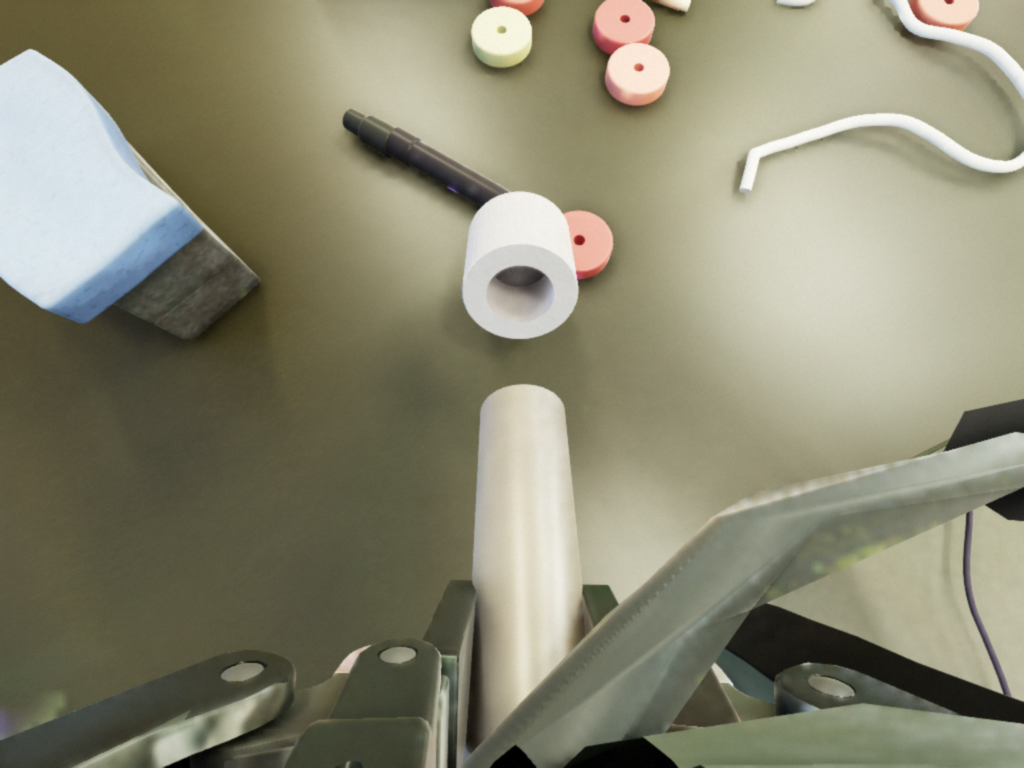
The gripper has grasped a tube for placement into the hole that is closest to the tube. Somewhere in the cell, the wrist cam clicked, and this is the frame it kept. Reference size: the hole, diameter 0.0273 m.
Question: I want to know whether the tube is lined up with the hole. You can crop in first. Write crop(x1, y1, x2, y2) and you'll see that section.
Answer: crop(210, 138, 840, 768)
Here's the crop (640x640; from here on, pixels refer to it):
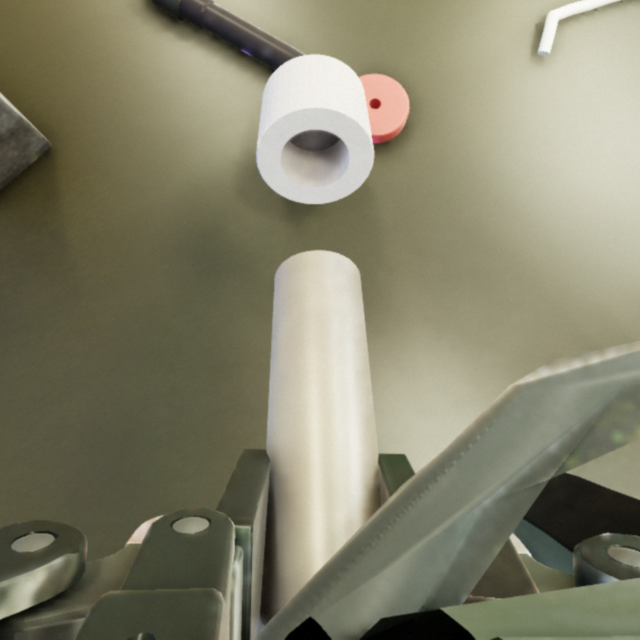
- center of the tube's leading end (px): (317, 279)
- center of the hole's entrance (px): (315, 159)
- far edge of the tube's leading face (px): (318, 305)
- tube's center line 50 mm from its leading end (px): (321, 452)
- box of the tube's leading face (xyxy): [274, 249, 360, 305]
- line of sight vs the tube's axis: 49.4°
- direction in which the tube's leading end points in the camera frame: [0.00, -0.72, 0.69]
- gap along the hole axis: 71.0 mm
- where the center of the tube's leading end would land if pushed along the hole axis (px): (314, 140)
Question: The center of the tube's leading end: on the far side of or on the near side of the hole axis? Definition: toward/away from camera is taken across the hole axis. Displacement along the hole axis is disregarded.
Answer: near side
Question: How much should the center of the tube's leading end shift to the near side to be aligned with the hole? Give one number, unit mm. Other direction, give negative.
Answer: -8.9
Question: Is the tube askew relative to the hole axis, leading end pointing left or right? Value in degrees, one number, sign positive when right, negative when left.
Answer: -0.1
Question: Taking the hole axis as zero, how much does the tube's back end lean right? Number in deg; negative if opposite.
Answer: +0.1
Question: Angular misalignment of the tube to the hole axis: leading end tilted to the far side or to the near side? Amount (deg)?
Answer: near side, 1.0°
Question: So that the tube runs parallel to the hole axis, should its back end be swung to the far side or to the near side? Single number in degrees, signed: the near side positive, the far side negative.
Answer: +1.0
